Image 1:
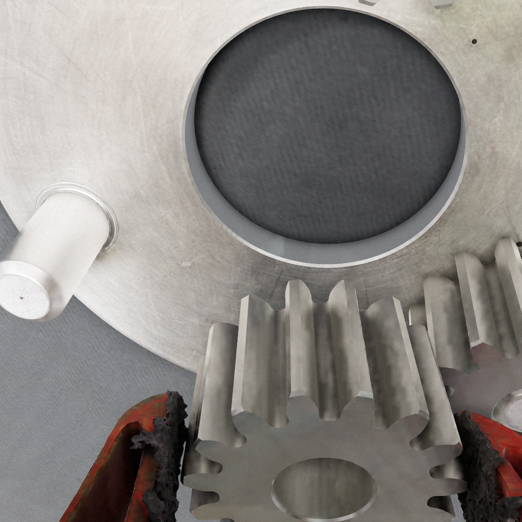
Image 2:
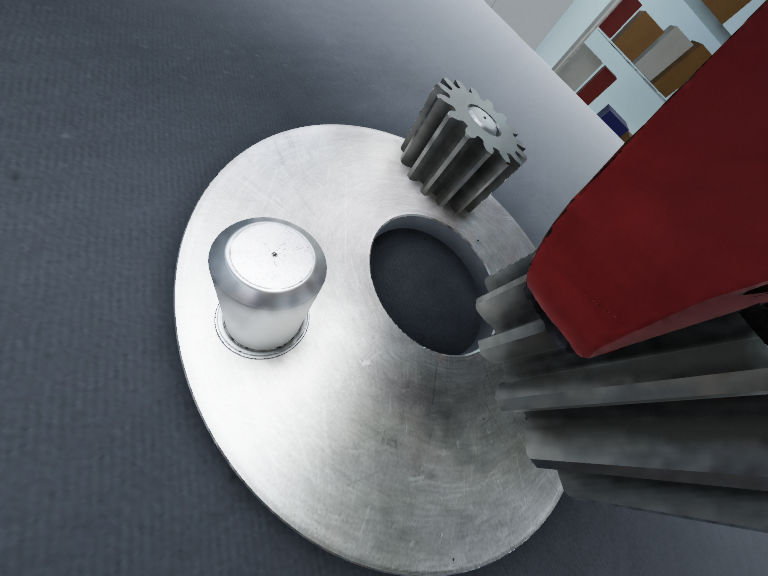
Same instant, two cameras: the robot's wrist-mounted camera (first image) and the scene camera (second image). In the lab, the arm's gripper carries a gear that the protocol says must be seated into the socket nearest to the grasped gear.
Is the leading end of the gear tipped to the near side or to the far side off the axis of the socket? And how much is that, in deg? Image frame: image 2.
near side, 8°

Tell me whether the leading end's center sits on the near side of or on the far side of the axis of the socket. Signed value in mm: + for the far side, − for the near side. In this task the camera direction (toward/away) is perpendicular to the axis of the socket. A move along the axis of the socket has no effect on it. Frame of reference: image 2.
-9.7

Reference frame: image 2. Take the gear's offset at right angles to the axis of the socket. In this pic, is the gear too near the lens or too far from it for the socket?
Too near
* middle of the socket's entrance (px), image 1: (319, 154)
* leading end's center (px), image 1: (315, 371)
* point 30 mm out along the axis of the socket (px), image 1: (304, 251)
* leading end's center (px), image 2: (546, 364)
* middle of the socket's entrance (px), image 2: (440, 277)
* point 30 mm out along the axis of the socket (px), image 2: (520, 220)
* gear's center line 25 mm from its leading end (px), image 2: (743, 324)
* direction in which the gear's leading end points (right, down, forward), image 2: [-0.54, 0.43, 0.72]
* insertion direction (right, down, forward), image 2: [-0.43, 0.41, 0.80]
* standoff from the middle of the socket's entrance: 23.5 mm
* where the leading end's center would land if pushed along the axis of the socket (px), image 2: (465, 377)
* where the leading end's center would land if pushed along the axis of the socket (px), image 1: (324, 289)

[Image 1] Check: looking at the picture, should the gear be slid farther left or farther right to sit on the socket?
Farther left
